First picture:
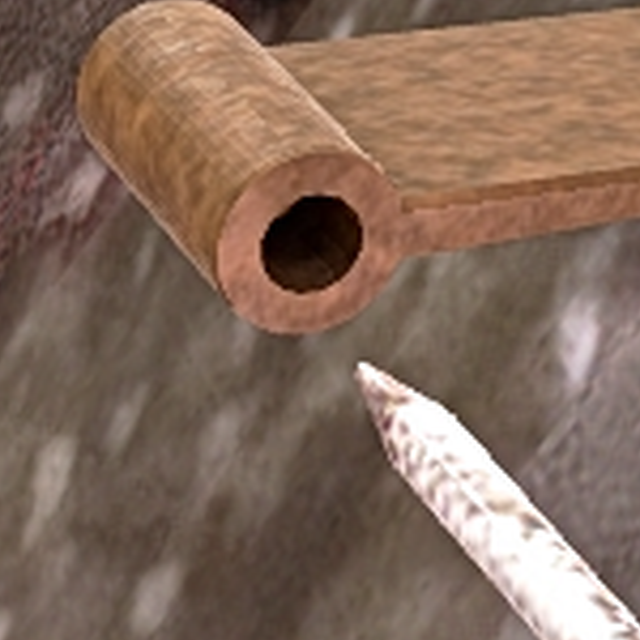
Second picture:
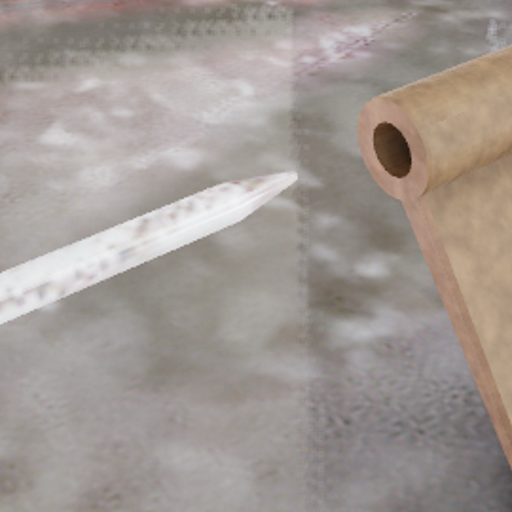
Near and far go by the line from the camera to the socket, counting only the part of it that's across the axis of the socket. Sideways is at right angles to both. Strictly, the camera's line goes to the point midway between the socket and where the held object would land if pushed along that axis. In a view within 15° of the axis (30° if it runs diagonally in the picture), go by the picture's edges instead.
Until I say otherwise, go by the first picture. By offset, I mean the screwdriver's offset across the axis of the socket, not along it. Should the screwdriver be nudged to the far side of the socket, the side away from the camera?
No
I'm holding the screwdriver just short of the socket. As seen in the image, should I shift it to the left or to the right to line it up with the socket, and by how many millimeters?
To the right, 3 mm
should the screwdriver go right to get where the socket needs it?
yes
